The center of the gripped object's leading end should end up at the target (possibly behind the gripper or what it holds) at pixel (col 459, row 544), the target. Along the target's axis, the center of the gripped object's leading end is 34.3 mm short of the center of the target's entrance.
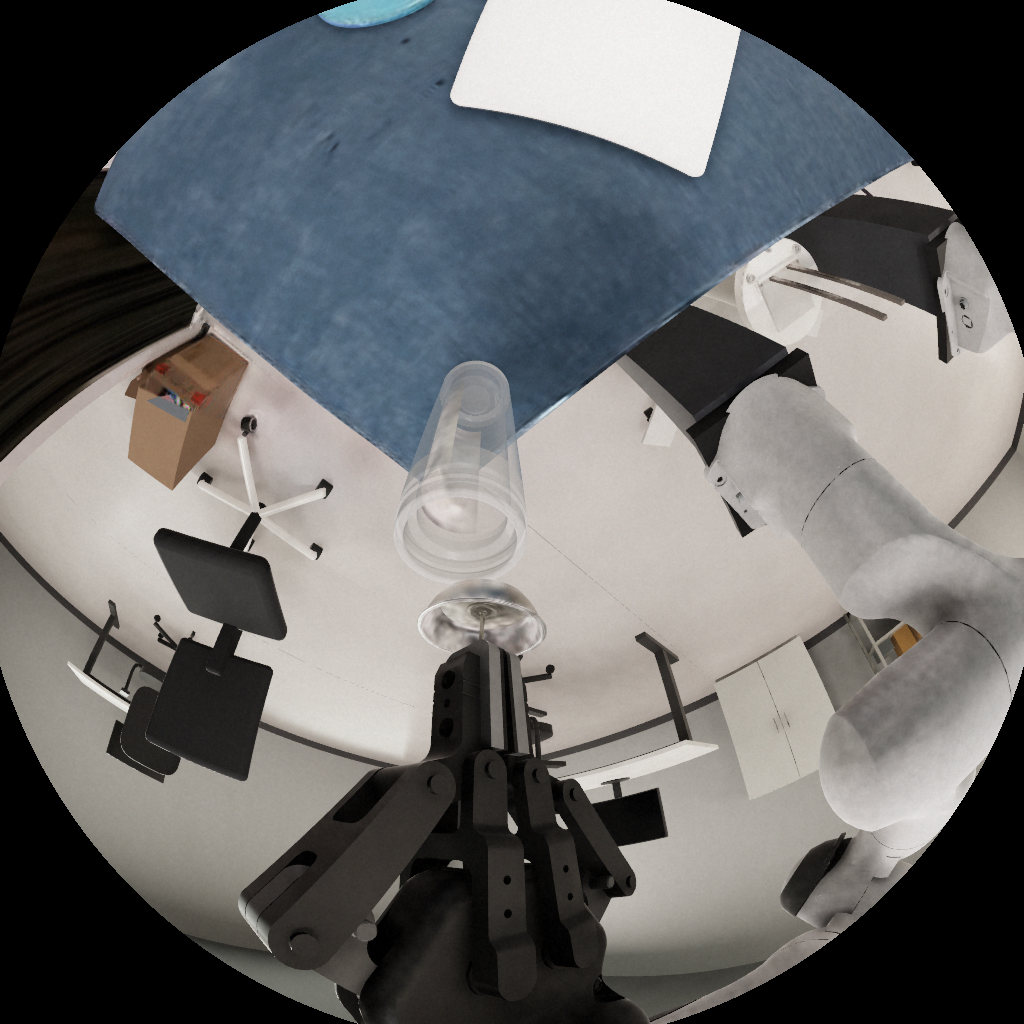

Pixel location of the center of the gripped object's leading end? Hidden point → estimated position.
[483, 600]
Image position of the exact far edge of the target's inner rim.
[459, 581]
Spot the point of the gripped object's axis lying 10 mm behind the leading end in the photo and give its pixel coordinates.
[482, 622]
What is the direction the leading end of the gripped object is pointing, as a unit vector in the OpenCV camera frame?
[0.01, -0.69, 0.73]
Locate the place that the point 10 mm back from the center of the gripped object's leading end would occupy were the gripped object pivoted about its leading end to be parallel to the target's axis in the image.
[484, 621]
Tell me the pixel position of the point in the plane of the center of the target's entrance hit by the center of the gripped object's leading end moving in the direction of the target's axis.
[483, 538]
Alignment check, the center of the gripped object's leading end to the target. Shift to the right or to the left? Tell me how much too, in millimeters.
10.7 mm left
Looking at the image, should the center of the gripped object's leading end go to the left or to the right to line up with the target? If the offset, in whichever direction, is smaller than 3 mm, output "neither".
Left
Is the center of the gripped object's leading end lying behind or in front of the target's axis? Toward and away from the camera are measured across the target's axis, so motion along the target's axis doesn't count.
In front
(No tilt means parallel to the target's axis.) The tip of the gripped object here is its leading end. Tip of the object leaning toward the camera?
Yes
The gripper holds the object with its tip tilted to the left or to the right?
The tip is tilted to the right.
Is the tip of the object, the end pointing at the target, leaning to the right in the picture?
Yes
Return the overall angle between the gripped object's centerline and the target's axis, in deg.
5
